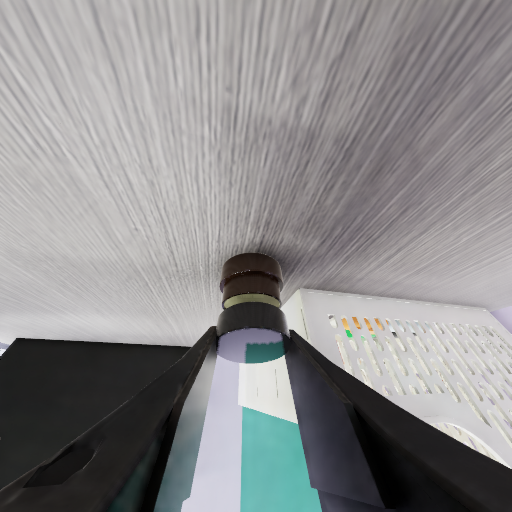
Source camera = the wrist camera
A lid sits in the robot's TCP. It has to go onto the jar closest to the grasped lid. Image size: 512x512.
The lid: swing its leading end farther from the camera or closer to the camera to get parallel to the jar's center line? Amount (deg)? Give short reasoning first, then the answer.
If it were straight, the lid would be seen about 72° from end-on
It's seen about 59° from end-on
Its rear end leans 72 - 59 = 13° closer to the camera, so its leading end points farther from the camera
Answer: 13° closer

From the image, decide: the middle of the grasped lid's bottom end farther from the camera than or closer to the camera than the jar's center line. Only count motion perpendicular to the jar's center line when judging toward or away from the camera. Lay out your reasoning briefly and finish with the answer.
Leading end at (252, 323), jar at (251, 306)
Gap along the axis ≈ 8.8 mm
Pushed straight on, it lands at (252, 309)
Its miss has a component of 3.2 px farther from the camera
Scale that way ≈ 0.59 px/mm
Offset = 3.2 / 0.59 = 5.4 mm
Answer: Farther
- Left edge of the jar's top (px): (221, 307)
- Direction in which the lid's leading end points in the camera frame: [-0.03, -0.59, 0.80]
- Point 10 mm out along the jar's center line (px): (252, 322)
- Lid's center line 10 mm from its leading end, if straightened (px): (252, 339)
